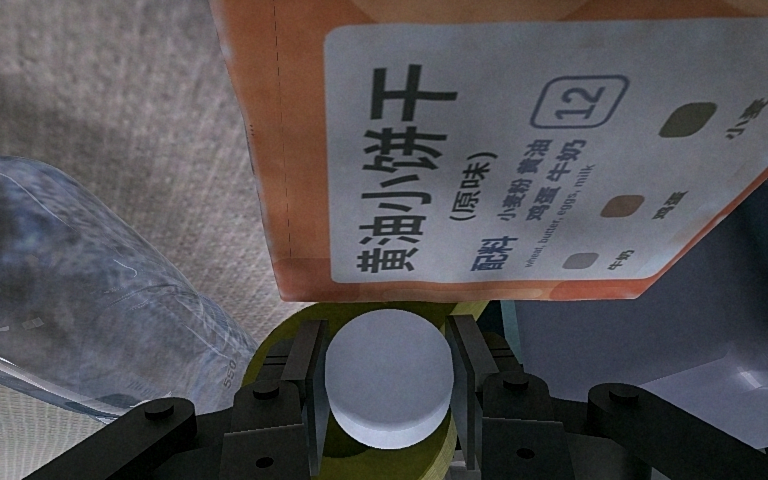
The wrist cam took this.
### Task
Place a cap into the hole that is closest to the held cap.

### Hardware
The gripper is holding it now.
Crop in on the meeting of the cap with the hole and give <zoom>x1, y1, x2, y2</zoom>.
<zoom>230, 130, 580, 480</zoom>
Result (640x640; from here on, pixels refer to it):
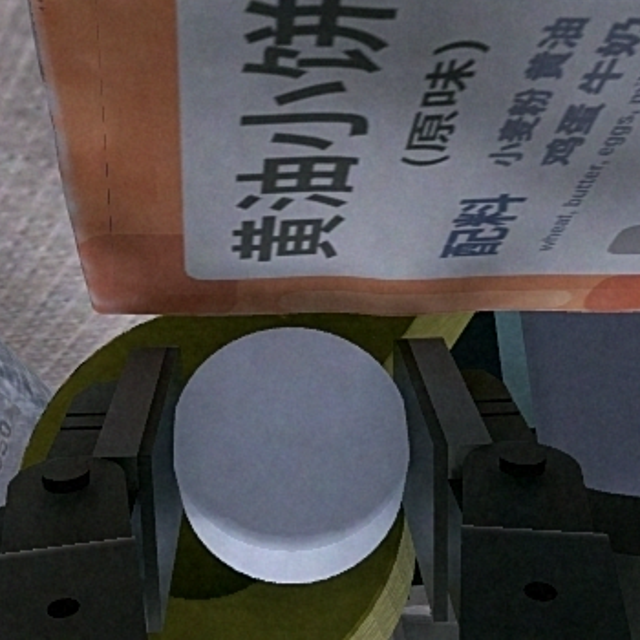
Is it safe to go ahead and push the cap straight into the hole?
Not yet. Tilt the cap's back end 8 degrees left and 8 degrees down in the image, pivoting on its leading end. Move the cap 1.57 cm left and 0.19 cm up in the image. Then guide it straight in.
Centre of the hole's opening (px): [204, 488]
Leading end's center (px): [291, 474]
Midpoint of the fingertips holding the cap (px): [290, 423]
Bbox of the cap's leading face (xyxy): [180, 374, 403, 586]
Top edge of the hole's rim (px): [208, 387]
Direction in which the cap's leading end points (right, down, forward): [0.02, 0.61, 0.79]
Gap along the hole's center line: 1.36 cm
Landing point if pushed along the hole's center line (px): [304, 497]
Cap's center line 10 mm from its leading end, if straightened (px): [281, 454]
